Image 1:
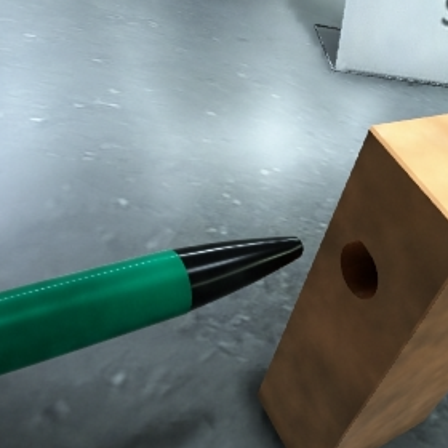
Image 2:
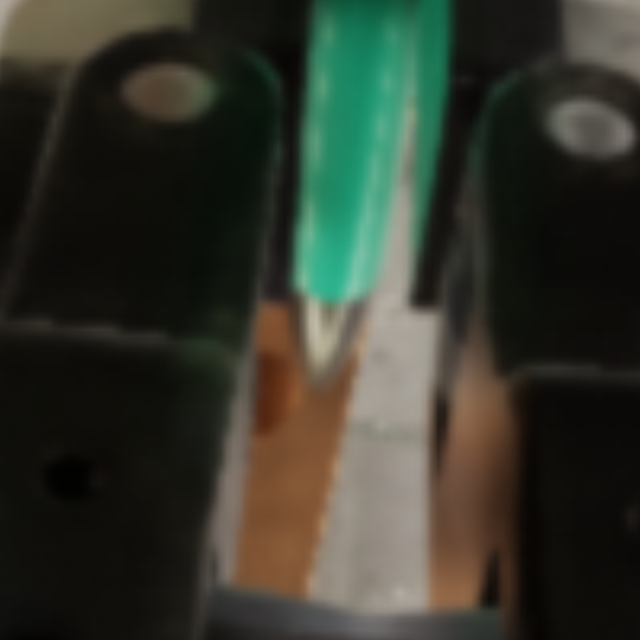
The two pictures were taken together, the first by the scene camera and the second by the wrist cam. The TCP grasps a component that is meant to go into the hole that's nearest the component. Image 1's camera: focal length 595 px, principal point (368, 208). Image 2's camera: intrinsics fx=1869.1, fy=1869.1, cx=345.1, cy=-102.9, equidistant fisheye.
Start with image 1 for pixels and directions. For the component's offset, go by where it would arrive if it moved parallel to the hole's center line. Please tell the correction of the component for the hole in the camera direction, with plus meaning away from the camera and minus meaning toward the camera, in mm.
-1.6 mm
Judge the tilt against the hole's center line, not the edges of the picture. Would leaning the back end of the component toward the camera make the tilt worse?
Yes
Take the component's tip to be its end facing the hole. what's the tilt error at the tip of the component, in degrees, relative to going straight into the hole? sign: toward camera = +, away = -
-3°
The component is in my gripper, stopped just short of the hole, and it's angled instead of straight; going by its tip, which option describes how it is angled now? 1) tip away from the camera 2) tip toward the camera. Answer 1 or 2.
1
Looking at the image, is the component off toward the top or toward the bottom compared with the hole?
It's off toward the top of the image.
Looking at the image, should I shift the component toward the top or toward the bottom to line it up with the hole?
Shift it toward the bottom of the image.
